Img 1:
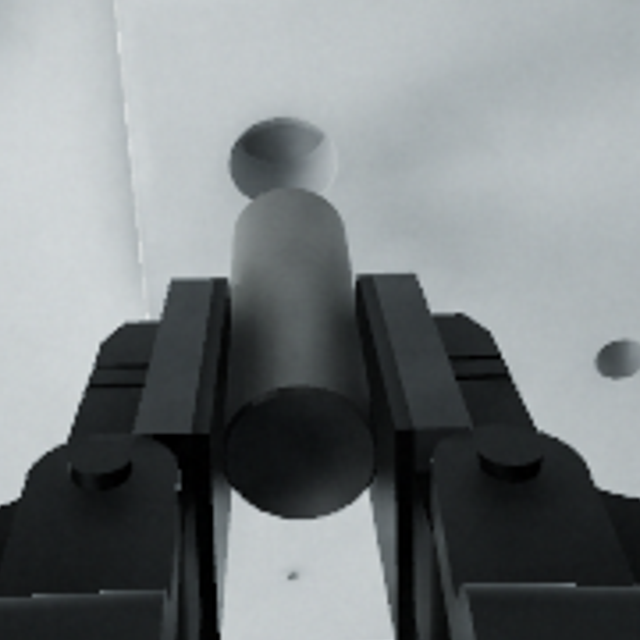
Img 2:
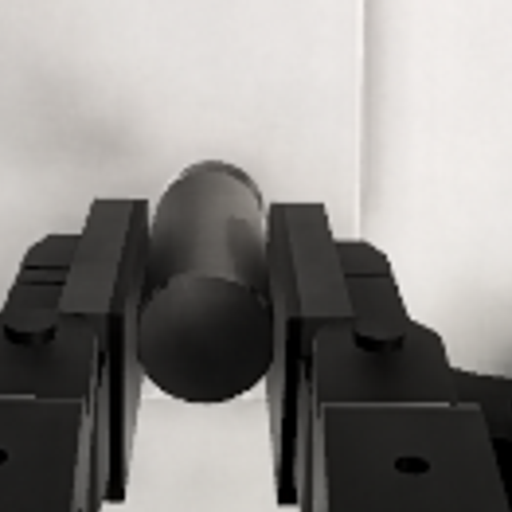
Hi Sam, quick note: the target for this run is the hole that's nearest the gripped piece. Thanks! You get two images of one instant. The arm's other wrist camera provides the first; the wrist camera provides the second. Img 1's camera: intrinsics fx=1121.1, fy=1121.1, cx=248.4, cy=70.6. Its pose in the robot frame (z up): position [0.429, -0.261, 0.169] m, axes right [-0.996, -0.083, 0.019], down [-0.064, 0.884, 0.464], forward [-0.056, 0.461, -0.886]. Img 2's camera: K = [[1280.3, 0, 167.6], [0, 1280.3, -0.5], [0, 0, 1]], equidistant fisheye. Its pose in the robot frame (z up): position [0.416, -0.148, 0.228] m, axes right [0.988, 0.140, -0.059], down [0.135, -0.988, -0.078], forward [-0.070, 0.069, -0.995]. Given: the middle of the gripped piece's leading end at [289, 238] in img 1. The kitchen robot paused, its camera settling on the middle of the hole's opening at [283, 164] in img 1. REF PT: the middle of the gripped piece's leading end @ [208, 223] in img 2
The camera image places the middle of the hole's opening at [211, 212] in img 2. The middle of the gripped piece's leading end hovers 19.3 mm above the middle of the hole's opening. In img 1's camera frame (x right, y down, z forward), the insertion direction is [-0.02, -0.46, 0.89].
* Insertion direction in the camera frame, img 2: [0.06, 0.08, 1.00]
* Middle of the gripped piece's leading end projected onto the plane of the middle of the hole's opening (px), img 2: [211, 211]
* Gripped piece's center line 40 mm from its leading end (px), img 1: [297, 403]
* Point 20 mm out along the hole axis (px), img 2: [207, 224]
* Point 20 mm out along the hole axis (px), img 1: [289, 240]
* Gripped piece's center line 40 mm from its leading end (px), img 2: [205, 312]
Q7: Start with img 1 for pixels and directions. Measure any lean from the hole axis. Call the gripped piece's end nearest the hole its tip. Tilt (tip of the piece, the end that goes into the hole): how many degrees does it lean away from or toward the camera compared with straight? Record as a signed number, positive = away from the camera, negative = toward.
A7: 10°
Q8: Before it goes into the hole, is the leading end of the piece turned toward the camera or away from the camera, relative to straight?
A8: away
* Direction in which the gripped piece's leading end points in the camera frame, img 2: [0.04, -0.09, 0.99]
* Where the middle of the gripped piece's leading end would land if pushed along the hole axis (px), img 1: [283, 165]
